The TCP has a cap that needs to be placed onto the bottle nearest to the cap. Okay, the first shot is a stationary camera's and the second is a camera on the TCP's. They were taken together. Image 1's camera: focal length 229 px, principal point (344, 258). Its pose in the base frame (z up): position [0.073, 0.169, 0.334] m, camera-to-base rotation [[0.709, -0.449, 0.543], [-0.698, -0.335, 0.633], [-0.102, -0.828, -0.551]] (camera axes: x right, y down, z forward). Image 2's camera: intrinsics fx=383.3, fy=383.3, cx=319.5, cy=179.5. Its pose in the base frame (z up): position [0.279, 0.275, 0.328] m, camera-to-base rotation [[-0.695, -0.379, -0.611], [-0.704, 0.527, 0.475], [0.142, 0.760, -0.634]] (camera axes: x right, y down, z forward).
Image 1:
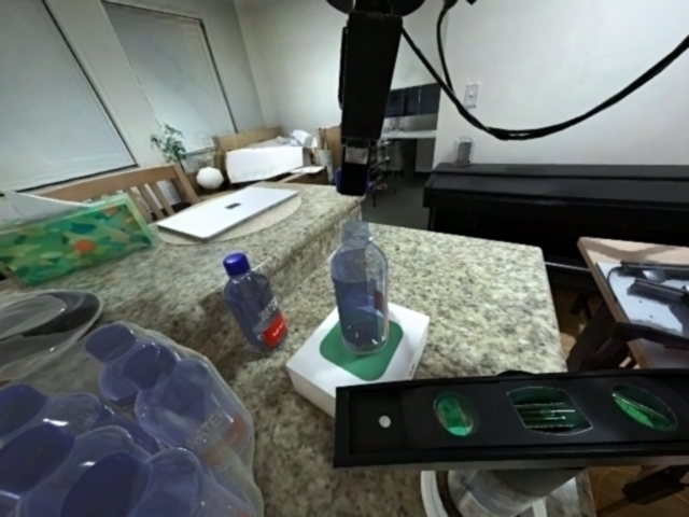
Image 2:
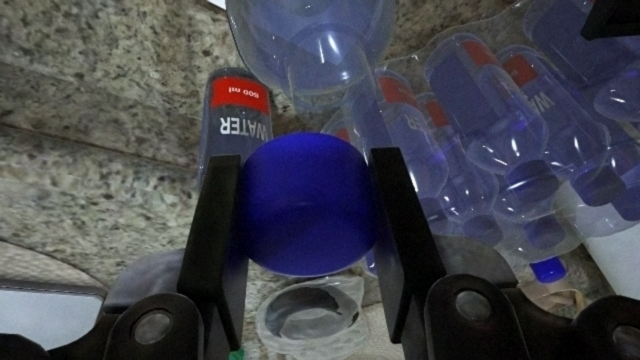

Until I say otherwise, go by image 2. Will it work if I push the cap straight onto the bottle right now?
Not yet. Tilt the cap's back end 4 deg right and 3 deg away from the camera, pivoting on its leading end. Shift the cap 11.9 mm right and 2.0 mm away from the camera. Then guide it straight on.

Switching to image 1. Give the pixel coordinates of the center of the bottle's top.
(355, 225)

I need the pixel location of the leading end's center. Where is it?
(352, 190)

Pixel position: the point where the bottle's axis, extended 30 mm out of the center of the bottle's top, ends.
(352, 194)

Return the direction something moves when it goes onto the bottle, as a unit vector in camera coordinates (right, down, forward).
[0.10, 0.83, 0.55]

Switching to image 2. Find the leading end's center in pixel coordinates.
(305, 179)

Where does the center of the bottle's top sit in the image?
(333, 98)

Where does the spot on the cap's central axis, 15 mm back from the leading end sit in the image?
(308, 230)

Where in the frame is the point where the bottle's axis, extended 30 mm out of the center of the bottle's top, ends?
(353, 173)

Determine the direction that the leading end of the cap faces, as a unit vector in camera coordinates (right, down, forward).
[-0.07, -0.74, 0.67]

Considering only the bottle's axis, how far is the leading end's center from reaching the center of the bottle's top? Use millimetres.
30.5 mm

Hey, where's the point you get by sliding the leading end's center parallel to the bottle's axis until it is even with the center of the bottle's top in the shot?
(293, 101)

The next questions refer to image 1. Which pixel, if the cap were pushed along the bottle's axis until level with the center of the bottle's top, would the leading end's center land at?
(355, 219)
